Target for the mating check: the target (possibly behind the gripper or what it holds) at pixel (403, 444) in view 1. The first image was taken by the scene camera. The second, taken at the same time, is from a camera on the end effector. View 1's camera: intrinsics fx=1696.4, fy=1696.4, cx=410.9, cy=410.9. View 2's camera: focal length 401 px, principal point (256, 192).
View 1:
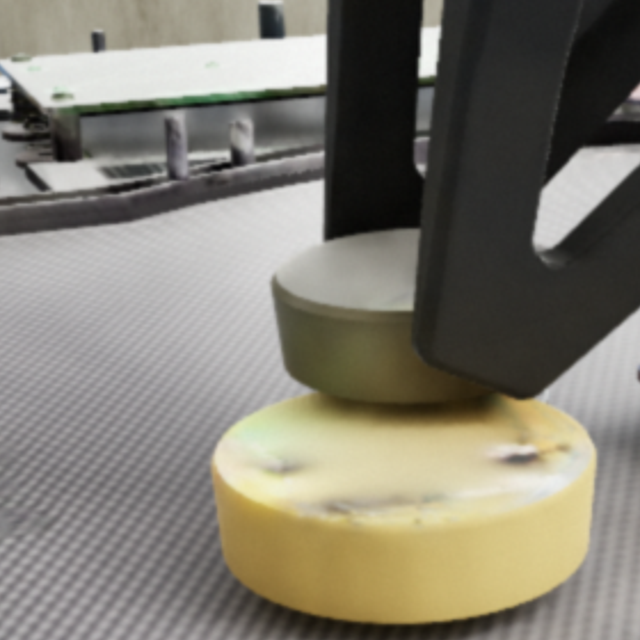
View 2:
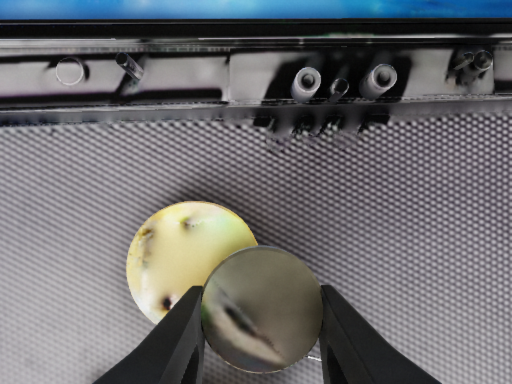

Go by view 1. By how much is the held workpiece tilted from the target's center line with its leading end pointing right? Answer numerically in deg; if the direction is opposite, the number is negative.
1
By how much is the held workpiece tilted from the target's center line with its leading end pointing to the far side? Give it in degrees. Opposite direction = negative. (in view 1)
1
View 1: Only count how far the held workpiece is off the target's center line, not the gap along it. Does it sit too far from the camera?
Yes.
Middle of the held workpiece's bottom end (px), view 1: (420, 353)
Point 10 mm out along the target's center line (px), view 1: (400, 351)
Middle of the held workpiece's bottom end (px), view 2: (261, 300)
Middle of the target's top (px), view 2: (194, 269)
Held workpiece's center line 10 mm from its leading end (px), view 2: (261, 311)
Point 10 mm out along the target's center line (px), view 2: (188, 277)
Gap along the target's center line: 3 mm
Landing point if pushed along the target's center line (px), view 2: (261, 297)
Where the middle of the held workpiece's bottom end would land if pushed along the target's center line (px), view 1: (420, 374)
